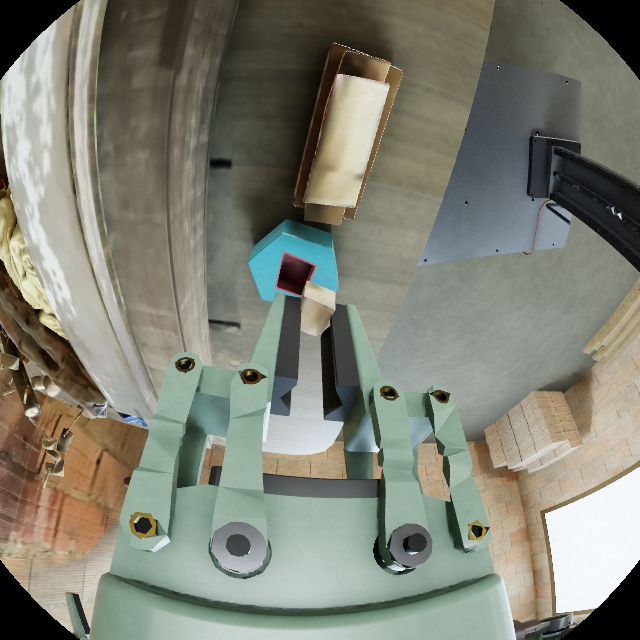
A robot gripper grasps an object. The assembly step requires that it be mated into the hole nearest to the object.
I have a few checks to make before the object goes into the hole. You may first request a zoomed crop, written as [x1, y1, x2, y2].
[240, 210, 380, 350]
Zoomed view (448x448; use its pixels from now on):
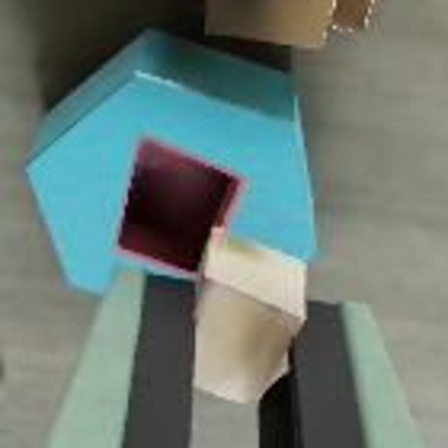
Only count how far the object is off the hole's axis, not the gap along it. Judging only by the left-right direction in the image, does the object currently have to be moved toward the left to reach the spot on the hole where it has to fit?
Yes
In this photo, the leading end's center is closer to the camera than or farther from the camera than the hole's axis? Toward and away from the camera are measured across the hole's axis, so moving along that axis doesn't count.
farther
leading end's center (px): (237, 290)
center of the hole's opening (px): (172, 210)
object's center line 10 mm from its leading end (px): (235, 337)
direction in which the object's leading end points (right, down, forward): [0.01, -0.71, 0.70]
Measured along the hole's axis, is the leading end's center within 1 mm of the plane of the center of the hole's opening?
no
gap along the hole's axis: 16.2 mm
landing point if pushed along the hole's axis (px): (240, 226)
